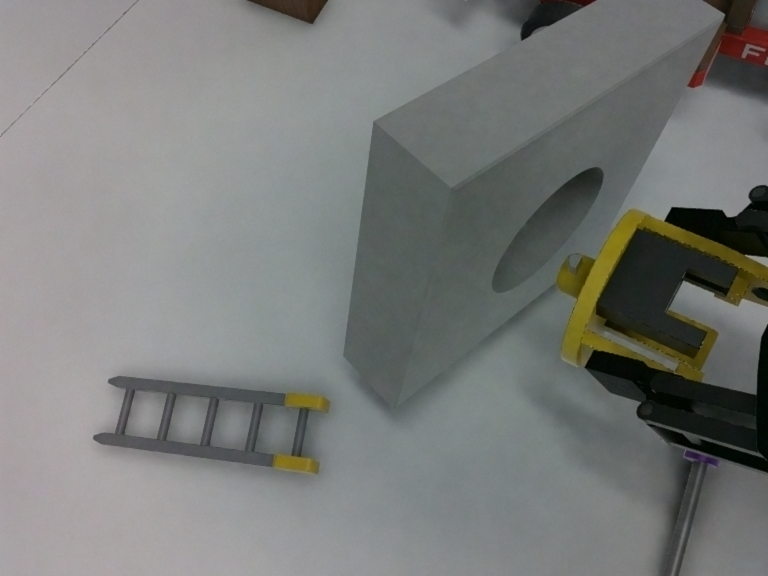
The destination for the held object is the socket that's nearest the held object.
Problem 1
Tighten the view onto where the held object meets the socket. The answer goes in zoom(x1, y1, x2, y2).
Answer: zoom(308, 20, 768, 480)
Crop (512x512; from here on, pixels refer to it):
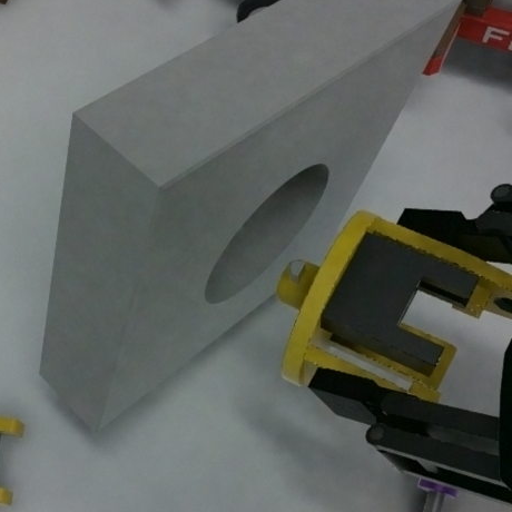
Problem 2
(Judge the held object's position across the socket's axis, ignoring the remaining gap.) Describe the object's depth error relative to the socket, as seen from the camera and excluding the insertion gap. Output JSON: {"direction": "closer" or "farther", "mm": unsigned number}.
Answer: {"direction": "closer", "mm": 11}
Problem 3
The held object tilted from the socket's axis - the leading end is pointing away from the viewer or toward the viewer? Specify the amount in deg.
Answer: 1 deg toward
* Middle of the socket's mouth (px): x=267, y=236
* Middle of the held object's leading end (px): x=284, y=277
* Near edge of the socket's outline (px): x=247, y=218
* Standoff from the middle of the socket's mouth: 17 mm
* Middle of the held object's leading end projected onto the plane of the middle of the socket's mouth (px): x=246, y=246
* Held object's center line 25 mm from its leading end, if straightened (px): x=343, y=327
